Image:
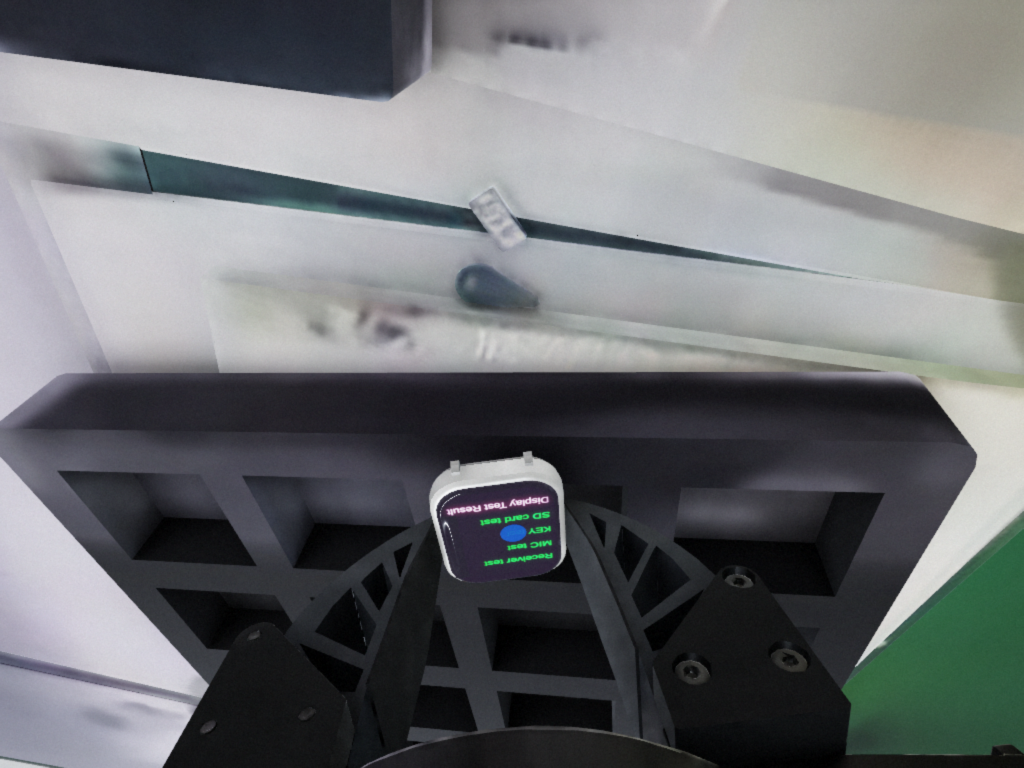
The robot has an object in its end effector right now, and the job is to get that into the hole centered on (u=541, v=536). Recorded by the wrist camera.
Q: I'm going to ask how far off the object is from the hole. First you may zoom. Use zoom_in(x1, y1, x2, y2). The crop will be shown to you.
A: zoom_in(290, 220, 780, 710)
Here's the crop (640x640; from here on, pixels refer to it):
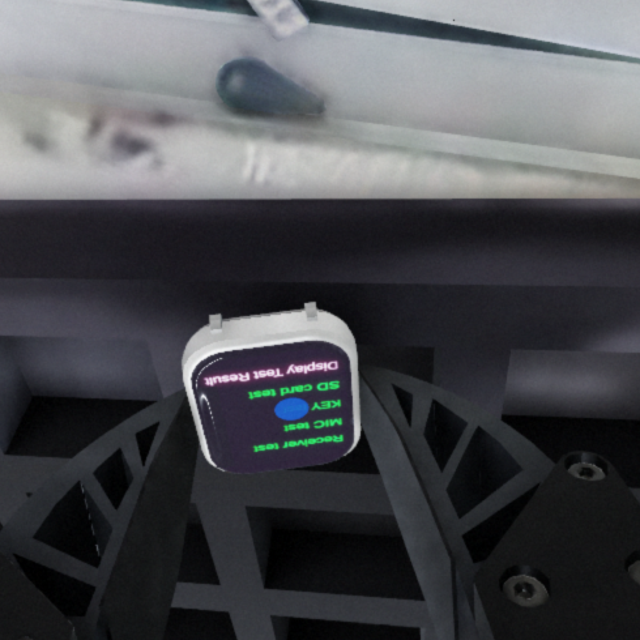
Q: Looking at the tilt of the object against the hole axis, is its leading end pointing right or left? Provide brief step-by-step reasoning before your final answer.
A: Leading end at x=273, y=373
10 mm back along its center line: x=276, y=408
If it were straight, that would be at x=267, y=409
The difference has a component of 9.2 px right
At about 4.57 px/mm, that's 9.2 / 4.57 = 2.0 mm
Its tail end leans asin(2.0 / 10) = 12° that way, so its leading end points left
So: left
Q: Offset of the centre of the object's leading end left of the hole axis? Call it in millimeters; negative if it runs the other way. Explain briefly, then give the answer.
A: Leading end at x=273, y=373, hole at x=328, y=413
Gap along the axis ≈ 9.1 mm
Pushed straight in, it lands at x=278, y=343
Its miss has a component of 57.8 px left
Scale that way ≈ 4.01 px/mm
Offset = 57.8 / 4.01 = 14.4 mm
So: 14.4
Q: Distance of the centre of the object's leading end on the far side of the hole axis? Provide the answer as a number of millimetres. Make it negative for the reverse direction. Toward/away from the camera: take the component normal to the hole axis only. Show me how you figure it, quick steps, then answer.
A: Leading end at x=273, y=373, hole at x=328, y=413
Gap along the axis ≈ 9.1 mm
Pushed straight in, it lands at x=278, y=343
Its miss has a component of 62.7 px toward the camera
Scale that way ≈ 2.57 px/mm
Offset = 62.7 / 2.57 = 24.4 mm
So: -24.4
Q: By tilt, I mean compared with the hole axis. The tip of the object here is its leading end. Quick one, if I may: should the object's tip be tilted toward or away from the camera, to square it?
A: Toward
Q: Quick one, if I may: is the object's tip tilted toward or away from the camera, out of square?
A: Away
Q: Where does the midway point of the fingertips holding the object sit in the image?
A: x=273, y=366
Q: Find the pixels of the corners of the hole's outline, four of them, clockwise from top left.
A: x=206, y=340, x=443, y=346, x=435, y=477, x=235, y=467
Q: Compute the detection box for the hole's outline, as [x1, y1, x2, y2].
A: [206, 340, 443, 477]
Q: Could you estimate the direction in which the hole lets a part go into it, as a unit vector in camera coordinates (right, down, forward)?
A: [0.11, -0.61, 0.78]
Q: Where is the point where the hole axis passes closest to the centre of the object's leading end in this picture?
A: x=325, y=443
